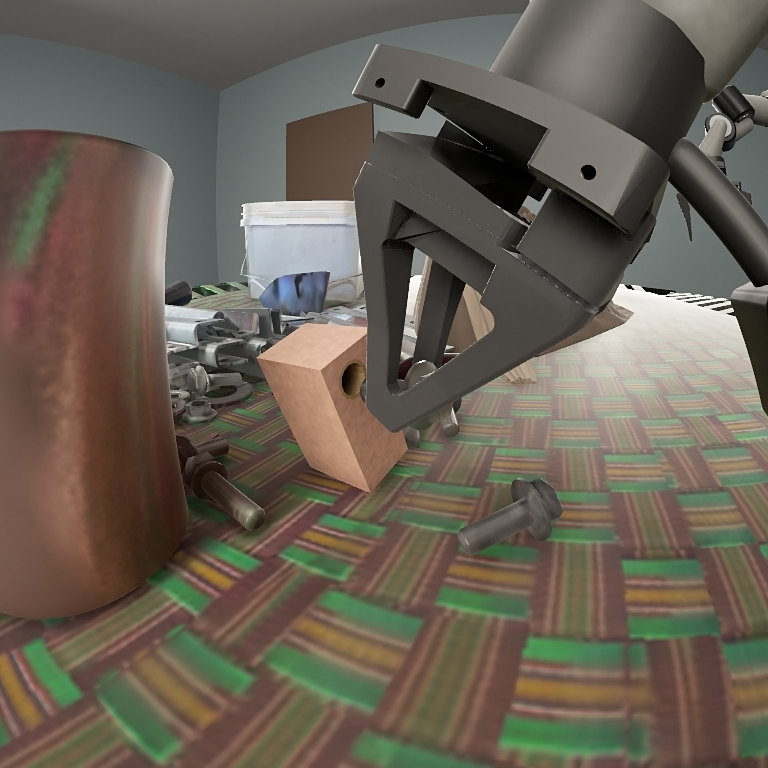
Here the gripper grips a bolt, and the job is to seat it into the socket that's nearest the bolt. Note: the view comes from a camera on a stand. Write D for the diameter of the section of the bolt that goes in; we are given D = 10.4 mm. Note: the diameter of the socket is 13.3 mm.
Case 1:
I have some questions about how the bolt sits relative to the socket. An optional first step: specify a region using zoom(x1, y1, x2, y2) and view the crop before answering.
zoom(310, 330, 410, 430)
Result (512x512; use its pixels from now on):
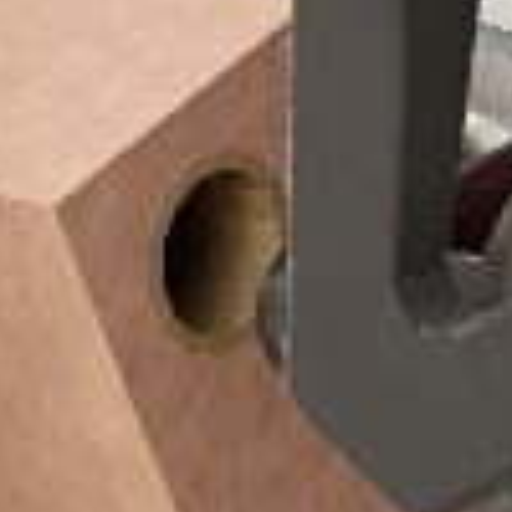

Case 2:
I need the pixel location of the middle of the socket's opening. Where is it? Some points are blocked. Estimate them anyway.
(223, 253)

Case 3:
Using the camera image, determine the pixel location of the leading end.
(288, 308)

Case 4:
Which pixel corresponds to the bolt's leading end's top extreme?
(297, 242)

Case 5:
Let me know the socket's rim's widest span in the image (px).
172 px

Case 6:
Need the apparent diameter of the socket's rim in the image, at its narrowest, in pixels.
114 px

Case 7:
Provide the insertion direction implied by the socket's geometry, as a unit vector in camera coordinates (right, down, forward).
[-0.78, -0.15, 0.61]

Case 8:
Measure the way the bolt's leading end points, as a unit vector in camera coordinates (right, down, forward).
[-0.78, -0.06, 0.63]

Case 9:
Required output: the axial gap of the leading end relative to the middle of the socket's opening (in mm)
1.5 mm

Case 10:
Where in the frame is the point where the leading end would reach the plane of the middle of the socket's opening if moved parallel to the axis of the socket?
(273, 304)

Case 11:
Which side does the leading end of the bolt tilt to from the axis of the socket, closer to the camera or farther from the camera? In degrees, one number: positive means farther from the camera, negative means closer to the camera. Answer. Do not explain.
+1.7

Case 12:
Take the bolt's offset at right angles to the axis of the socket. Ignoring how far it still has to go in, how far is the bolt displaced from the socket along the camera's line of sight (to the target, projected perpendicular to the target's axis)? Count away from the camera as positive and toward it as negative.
+7.0 mm

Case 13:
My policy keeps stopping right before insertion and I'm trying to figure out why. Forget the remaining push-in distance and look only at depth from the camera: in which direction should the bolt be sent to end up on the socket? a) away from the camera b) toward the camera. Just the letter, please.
b

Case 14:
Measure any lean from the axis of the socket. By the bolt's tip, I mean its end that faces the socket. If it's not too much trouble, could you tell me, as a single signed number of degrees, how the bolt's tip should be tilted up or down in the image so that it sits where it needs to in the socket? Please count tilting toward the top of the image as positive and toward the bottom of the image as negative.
+5.1°

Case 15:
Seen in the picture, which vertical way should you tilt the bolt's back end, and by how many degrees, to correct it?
Down, 5.1°

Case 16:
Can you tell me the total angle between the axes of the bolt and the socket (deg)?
5.4°
